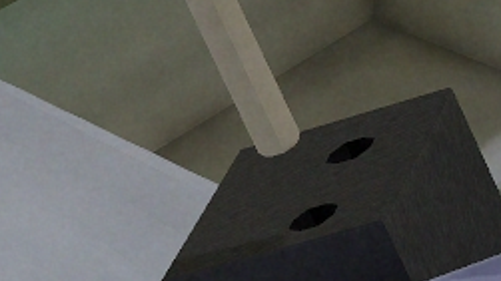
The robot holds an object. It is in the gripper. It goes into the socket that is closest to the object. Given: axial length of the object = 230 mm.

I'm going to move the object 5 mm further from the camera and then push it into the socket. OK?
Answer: No. Swing the object's back end 4.5° nearer to the camera, pivoting on its leading end. Then make that move, and slide it straight in.

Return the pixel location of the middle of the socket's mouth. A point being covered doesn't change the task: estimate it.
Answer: (313, 217)

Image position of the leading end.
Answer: (281, 148)

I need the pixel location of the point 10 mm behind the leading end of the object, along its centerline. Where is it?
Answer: (251, 85)

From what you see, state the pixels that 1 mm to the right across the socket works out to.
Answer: 7.1

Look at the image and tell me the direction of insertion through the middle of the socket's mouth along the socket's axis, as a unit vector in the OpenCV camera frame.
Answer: [0.42, 0.84, 0.34]

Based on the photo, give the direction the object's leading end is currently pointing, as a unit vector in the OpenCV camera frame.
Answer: [0.43, 0.87, 0.26]

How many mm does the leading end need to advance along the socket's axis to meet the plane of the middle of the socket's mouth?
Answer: 13 mm

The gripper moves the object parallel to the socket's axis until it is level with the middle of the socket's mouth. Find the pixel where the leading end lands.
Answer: (320, 228)

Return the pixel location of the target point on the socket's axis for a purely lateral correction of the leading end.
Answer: (275, 138)
